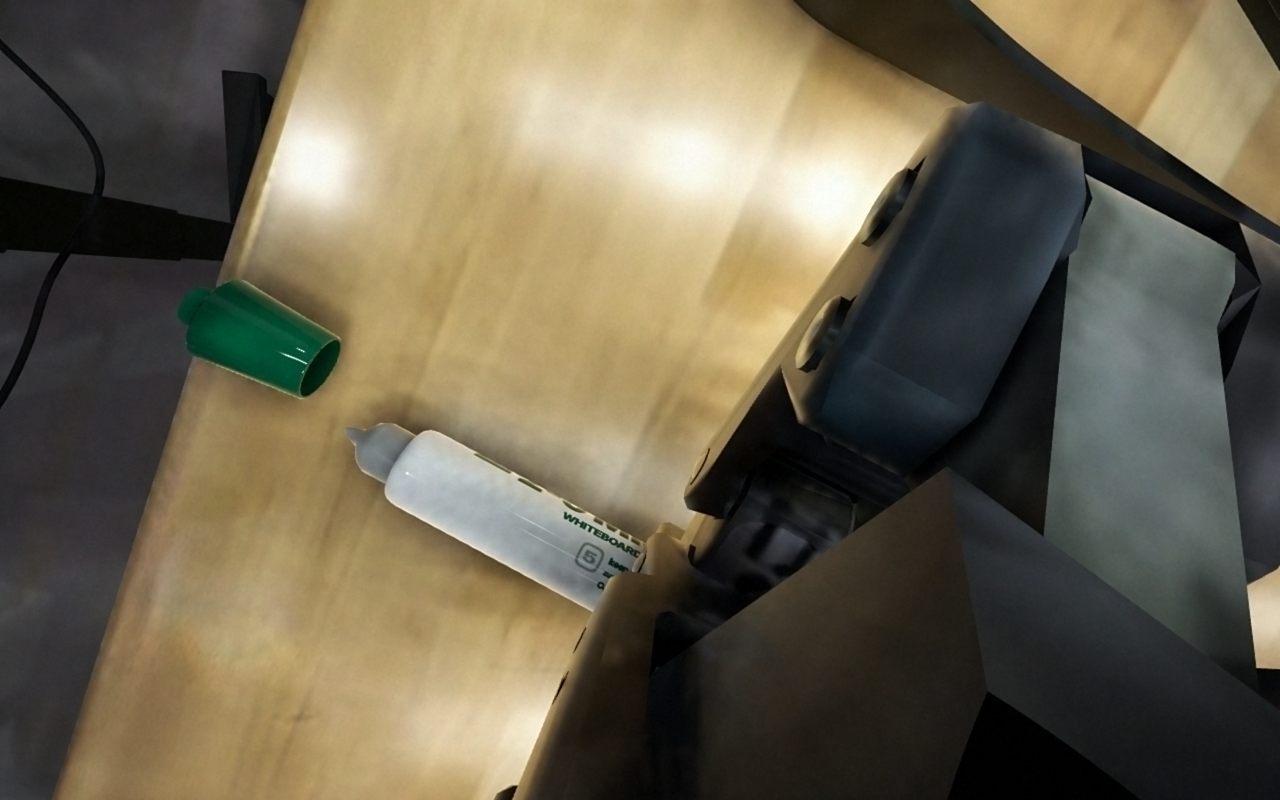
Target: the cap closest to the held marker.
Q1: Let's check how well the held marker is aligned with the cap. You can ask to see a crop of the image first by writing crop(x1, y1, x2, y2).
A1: crop(210, 240, 590, 620)
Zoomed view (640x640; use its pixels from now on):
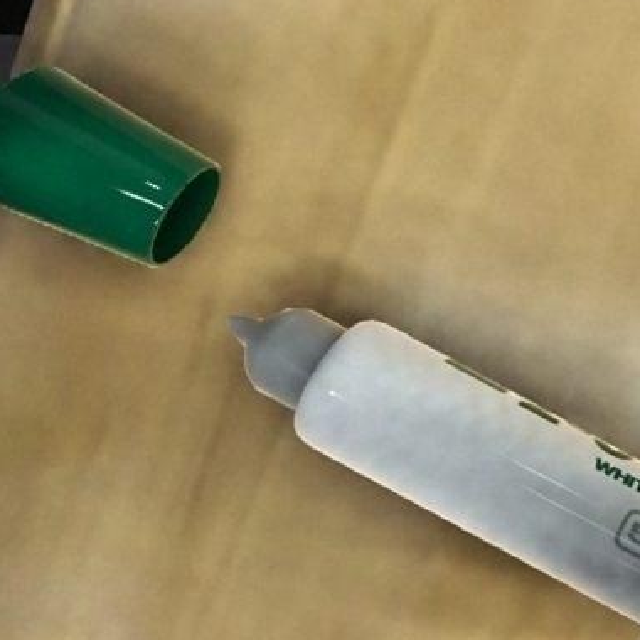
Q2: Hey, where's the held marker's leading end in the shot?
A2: (229, 319)
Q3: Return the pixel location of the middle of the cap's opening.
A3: (186, 215)
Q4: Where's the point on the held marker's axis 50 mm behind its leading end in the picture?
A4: (573, 504)
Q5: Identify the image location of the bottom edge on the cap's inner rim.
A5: (156, 263)
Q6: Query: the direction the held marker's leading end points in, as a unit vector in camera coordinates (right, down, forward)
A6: [-0.88, -0.48, -0.01]
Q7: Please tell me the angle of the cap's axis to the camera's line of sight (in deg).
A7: 72.6°
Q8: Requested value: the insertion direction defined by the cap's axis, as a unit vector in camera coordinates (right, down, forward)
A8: [-0.87, -0.47, -0.17]
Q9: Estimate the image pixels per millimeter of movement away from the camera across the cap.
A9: 2.7
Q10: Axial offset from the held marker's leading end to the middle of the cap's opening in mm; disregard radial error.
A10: 10 mm
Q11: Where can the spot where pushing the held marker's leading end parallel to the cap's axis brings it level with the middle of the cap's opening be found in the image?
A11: (151, 281)
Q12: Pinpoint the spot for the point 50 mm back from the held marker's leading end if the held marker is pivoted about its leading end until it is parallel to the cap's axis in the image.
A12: (578, 487)
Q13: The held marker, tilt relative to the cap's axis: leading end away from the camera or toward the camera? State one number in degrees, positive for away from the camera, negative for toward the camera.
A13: 8.9
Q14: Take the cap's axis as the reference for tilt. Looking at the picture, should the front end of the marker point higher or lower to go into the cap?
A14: lower
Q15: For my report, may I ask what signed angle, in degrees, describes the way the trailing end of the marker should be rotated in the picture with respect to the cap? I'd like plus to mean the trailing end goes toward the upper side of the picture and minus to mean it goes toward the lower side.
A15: +2.2°
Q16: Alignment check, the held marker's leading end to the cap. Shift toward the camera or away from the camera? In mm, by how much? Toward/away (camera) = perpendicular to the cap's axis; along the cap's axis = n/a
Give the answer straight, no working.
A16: toward, 2 mm
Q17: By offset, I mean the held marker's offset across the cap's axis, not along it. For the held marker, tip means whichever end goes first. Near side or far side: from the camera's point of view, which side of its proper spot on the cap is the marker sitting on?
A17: Far side
